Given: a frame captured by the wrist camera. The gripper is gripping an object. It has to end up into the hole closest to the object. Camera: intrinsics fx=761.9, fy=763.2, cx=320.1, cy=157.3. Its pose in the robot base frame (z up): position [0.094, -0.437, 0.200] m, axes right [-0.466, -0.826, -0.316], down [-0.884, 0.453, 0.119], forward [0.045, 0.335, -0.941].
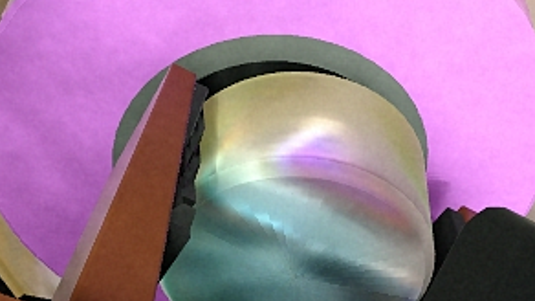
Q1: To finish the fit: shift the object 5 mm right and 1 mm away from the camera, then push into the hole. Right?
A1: Not yet. That move goes the wrong way. Tilt the object's tail end 4 degrees right, pivoting on its leading end. Shift the object 5 mm left and 1 mm away from the camera. Then push it straight in.
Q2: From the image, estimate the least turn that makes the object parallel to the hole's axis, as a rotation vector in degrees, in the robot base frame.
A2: [2, -3, 2]
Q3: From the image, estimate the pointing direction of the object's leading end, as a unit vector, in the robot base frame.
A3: [0.60, -0.05, -0.80]
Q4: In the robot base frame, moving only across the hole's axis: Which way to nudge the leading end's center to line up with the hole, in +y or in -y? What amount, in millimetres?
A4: 4 mm +y
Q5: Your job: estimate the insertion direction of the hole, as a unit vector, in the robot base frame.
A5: [0.64, 0.00, -0.77]
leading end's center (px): (296,181)
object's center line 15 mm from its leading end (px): (293,241)
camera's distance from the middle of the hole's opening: 14.4 cm
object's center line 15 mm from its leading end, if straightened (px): (299,242)
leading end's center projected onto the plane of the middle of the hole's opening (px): (296,168)
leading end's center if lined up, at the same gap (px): (272,186)
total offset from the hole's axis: 5 mm
